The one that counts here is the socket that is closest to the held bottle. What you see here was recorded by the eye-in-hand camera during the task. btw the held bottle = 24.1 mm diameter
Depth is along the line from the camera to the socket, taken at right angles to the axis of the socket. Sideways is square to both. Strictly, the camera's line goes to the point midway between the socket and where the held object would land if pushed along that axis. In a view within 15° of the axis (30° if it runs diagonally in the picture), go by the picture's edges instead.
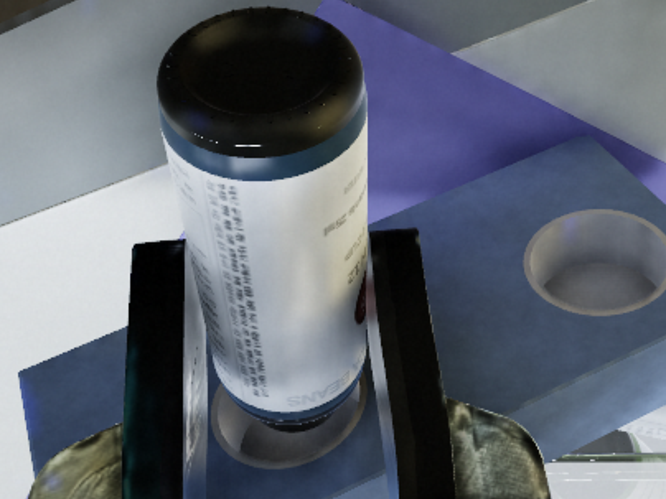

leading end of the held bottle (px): [294, 389]
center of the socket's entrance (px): [288, 399]
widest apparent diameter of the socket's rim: 147 px
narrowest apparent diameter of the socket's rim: 112 px
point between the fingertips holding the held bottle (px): [282, 262]
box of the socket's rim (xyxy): [217, 342, 359, 462]
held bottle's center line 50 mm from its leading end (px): [273, 186]
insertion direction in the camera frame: [0.17, 0.72, 0.67]
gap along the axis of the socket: 3 mm
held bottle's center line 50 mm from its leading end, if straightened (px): [207, 161]
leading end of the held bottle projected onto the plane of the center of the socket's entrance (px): [298, 400]
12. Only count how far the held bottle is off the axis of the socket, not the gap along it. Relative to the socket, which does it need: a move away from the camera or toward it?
away
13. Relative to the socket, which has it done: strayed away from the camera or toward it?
toward
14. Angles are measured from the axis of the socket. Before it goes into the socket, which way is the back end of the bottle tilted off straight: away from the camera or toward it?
The back end is tilted 10° toward the camera.
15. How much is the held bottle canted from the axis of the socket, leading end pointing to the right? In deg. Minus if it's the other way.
-8
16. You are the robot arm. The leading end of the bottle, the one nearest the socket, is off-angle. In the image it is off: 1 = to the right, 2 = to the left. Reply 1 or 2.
2
